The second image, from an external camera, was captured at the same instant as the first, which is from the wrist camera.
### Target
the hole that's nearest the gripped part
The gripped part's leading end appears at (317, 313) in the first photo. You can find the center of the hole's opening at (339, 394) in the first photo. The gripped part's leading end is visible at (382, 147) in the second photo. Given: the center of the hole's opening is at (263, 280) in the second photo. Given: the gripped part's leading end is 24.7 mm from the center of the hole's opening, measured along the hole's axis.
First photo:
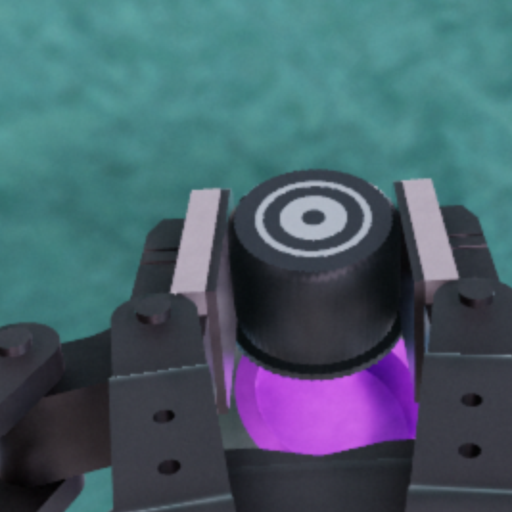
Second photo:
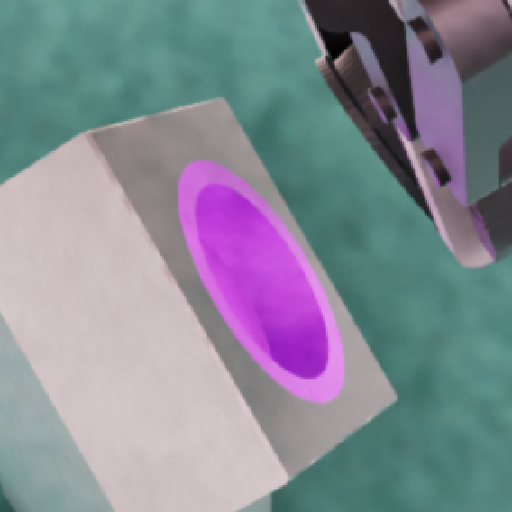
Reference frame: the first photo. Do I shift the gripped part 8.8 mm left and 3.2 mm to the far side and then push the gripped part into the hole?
Not yet. That move goes the wrong way. Swing the gripped part's back end 14.3 degrees right and 2.5 degrees to the near side, pivoting on its leading end. Shift the gripped part 8.8 mm right and 3.2 mm to the far side. Then push it straight in.
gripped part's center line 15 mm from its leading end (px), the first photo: (314, 249)
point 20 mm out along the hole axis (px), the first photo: (362, 332)
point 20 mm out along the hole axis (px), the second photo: (374, 214)
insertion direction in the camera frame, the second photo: [-0.80, 0.47, 0.37]
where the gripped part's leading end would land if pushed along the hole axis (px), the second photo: (247, 228)
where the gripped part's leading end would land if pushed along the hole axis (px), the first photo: (291, 392)
